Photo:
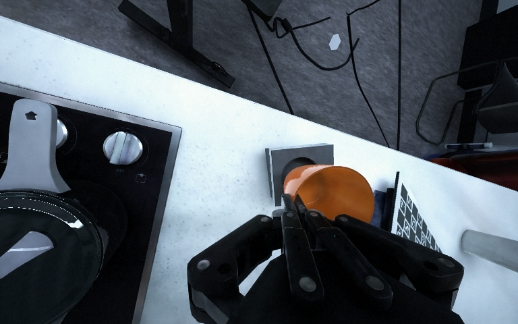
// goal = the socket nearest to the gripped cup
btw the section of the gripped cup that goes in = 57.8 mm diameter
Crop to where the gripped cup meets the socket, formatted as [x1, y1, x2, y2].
[260, 140, 370, 250]
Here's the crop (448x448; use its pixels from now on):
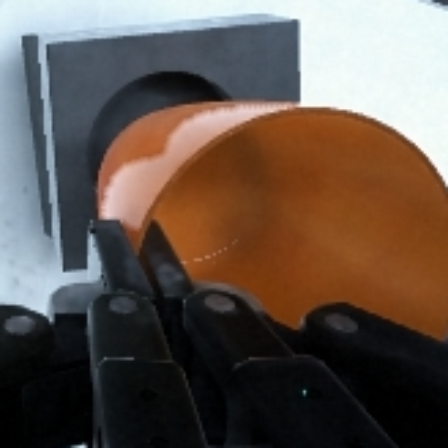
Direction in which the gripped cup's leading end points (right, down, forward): [-0.12, -0.16, 0.98]
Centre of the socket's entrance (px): (168, 152)
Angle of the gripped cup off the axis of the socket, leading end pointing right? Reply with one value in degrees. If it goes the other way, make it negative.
-4.9
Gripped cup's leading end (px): (170, 182)
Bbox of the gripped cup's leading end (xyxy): [96, 107, 242, 255]
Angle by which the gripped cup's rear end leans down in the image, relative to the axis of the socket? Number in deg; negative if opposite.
-1.3
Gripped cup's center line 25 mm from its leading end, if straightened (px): (193, 209)
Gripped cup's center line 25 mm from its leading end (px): (201, 207)
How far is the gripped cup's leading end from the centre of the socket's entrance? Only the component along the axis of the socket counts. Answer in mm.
Unclear at this size: roughly 3 to 31 mm. A closer look would help.
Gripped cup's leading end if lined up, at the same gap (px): (190, 174)
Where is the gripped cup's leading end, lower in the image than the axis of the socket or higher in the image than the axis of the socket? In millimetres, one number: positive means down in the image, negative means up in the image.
2.8
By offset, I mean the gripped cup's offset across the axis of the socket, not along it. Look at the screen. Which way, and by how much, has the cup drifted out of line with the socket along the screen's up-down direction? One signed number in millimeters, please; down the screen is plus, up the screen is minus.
+2.8 mm
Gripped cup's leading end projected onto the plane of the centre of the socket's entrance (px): (150, 160)
